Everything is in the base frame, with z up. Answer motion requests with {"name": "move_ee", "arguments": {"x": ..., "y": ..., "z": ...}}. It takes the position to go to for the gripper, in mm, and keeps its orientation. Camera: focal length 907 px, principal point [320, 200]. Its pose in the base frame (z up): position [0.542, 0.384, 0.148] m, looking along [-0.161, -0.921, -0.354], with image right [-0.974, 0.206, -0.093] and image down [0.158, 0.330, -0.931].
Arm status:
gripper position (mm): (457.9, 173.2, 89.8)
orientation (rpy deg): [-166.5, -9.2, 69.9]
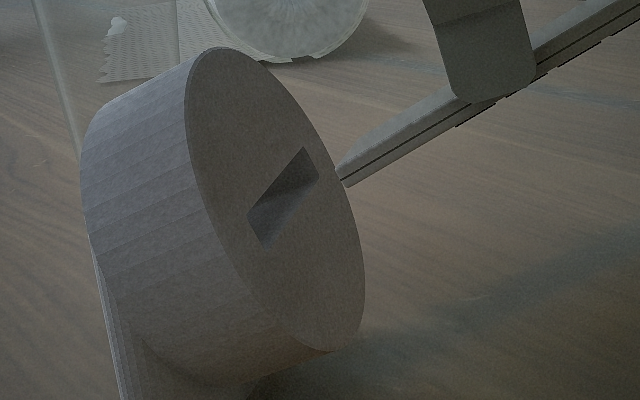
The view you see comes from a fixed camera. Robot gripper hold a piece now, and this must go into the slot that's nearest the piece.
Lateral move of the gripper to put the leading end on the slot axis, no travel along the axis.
{"name": "move_ee", "arguments": {"x": 452.6, "y": 165.0, "z": 87.0}}
